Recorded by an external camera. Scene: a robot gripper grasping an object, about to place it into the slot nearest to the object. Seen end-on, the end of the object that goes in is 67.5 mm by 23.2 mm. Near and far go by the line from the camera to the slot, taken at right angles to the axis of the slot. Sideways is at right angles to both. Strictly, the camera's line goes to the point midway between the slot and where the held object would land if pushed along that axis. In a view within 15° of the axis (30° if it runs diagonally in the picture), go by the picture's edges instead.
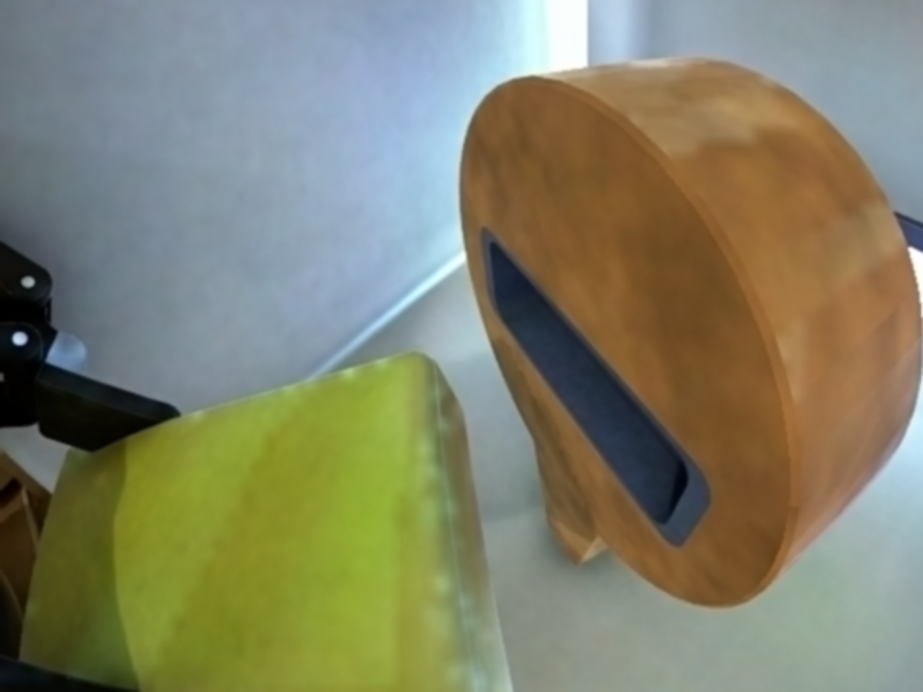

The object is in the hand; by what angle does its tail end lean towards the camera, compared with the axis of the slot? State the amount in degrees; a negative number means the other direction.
-17

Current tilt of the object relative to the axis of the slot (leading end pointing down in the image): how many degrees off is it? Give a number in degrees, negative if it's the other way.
+10

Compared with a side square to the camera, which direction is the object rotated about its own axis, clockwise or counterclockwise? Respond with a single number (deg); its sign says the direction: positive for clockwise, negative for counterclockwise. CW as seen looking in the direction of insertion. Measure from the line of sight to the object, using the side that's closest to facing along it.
-21

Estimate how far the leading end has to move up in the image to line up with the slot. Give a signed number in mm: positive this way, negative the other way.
+19.2

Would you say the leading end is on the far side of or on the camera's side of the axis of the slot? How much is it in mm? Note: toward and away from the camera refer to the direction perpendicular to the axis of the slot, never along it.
Camera's side, 10.6 mm

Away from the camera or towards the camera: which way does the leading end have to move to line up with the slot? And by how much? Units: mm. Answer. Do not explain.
Away, 10.6 mm
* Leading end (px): [471, 535]
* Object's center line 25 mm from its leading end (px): [332, 559]
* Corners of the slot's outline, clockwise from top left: [488, 234], [694, 471], [662, 531], [496, 311]
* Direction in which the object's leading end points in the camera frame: [0.96, -0.29, 0.00]
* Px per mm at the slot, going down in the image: 5.1

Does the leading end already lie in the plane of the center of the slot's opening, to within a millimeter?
No
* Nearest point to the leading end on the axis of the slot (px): [421, 433]
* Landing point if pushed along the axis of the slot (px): [633, 452]
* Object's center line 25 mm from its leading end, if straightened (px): [327, 593]
